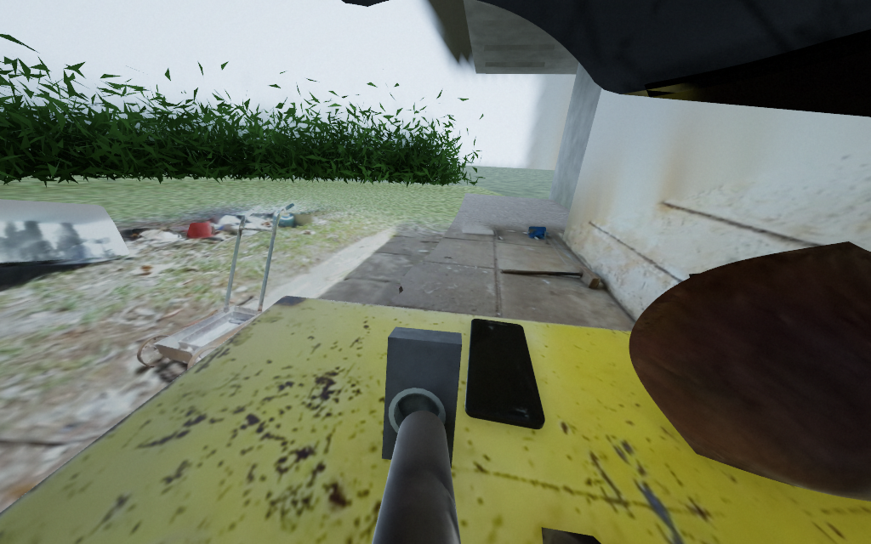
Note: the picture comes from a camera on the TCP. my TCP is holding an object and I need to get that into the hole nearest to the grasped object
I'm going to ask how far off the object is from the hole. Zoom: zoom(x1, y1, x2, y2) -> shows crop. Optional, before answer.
zoom(310, 294, 560, 544)
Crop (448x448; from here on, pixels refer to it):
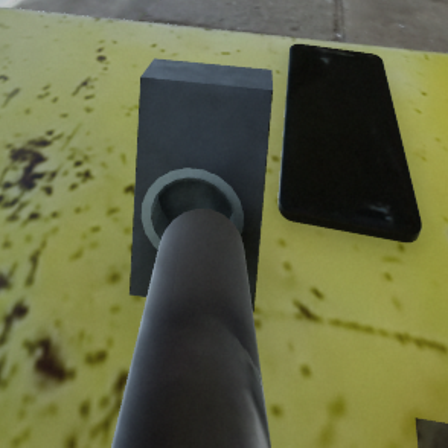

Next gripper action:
Tilt the object's back end 3° left and 14° away from the camera, pivoting on its leading end. Shift the object 5.9 mm left and 7.0 mm toward the camera. Then guide it straight in.
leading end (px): (201, 254)
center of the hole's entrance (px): (192, 217)
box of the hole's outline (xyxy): [150, 177, 234, 256]
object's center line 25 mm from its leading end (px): (199, 296)
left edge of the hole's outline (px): (151, 207)
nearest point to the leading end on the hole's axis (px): (188, 231)
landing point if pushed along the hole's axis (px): (204, 238)
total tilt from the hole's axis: 15°
